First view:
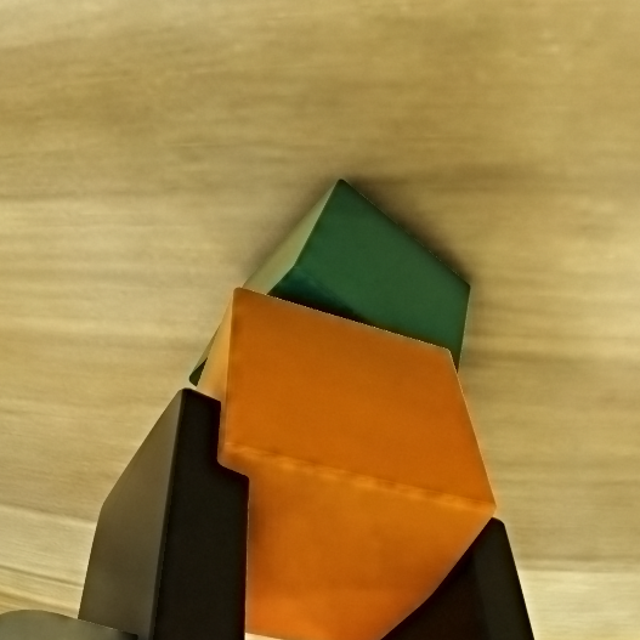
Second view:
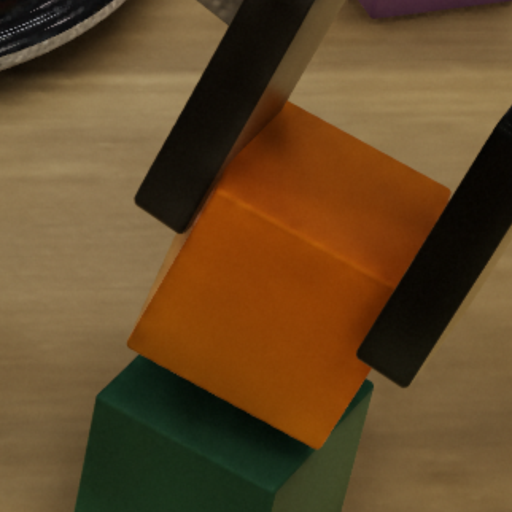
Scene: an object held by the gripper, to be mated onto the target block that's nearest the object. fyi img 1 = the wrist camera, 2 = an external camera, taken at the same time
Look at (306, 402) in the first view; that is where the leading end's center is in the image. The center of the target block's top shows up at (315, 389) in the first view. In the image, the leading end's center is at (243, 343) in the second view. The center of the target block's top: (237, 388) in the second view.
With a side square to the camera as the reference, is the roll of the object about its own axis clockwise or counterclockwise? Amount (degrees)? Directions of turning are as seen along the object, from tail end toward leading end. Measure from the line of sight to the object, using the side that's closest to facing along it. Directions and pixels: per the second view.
5° counterclockwise

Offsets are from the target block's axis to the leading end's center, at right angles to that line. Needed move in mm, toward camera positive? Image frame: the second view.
2.2 mm

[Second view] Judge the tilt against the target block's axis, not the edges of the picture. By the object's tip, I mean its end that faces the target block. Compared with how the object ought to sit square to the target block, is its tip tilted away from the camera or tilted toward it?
Toward it

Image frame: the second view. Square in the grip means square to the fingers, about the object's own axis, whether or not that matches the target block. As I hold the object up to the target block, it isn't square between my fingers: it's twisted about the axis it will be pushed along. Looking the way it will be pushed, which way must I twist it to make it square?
Clockwise

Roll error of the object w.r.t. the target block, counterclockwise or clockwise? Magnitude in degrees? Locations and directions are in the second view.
16° counterclockwise

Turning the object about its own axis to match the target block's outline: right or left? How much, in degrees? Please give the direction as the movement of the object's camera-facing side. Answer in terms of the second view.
16° left

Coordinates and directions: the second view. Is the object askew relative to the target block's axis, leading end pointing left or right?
left

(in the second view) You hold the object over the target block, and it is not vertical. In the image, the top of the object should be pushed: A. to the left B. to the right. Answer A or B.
A
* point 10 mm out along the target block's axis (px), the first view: (294, 442)
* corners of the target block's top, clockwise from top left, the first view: (294, 264), (458, 395), (332, 489), (184, 381)
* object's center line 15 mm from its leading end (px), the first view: (311, 492)
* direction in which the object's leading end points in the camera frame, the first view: [-0.06, -0.52, 0.85]
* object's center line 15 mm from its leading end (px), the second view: (298, 253)
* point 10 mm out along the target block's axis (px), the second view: (251, 326)
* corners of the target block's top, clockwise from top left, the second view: (93, 394), (201, 290), (378, 381), (274, 492)
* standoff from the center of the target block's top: 5.3 mm
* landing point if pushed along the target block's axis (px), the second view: (236, 375)
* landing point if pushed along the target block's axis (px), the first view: (316, 375)
